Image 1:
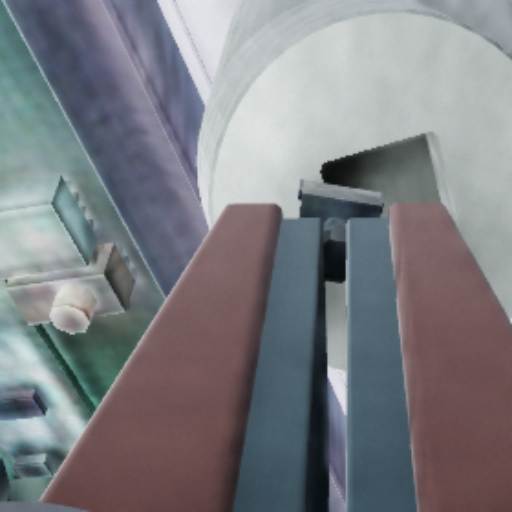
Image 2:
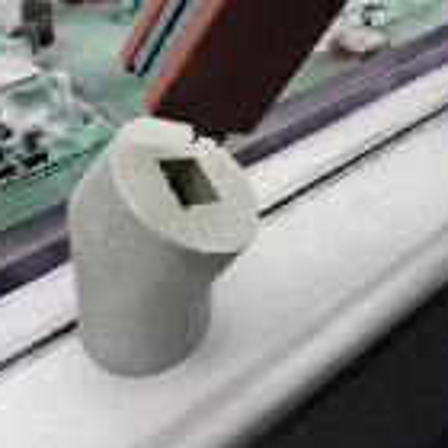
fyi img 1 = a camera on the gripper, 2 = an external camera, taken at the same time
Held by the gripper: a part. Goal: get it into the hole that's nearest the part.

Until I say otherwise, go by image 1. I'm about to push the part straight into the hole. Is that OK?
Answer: Not yet. Tilt the part's back end 9° right and 4° up in the image, pivoting on its leading end. Twist it 23° counterclockwise, as seen from its back end. Shift the part 5.6 mm right. Then guide it straight in.
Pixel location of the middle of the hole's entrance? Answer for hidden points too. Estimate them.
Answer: [392, 204]
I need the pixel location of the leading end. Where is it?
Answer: [336, 218]
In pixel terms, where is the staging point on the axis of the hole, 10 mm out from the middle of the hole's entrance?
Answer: [415, 232]
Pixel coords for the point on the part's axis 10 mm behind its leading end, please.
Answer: [336, 259]
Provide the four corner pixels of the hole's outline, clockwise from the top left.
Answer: [318, 164], [437, 129], [462, 242], [348, 276]
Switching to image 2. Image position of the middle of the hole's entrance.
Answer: [189, 180]
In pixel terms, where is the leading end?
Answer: [201, 134]
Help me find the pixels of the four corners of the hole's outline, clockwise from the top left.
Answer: [155, 159], [195, 156], [221, 201], [182, 207]
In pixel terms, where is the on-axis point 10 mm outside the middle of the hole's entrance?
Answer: [220, 144]
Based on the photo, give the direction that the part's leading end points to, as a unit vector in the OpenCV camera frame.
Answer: [-0.47, 0.82, 0.34]
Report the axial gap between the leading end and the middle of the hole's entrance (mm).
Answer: 6.2
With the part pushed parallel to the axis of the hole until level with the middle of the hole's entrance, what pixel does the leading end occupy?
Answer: [182, 156]
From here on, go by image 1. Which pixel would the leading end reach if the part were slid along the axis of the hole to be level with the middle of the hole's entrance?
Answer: [325, 201]
